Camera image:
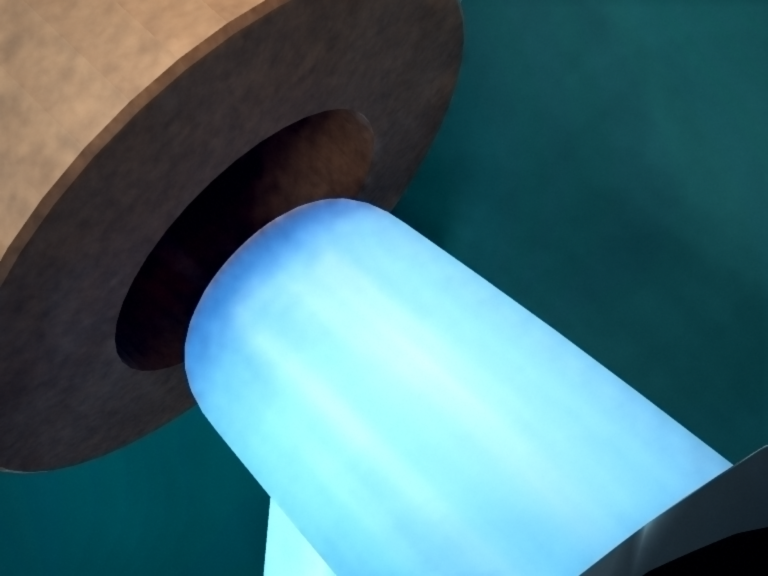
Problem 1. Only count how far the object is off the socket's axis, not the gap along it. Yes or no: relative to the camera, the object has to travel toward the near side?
No
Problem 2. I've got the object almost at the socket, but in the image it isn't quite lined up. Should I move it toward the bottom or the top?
top
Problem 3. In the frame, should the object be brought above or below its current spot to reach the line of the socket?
Above
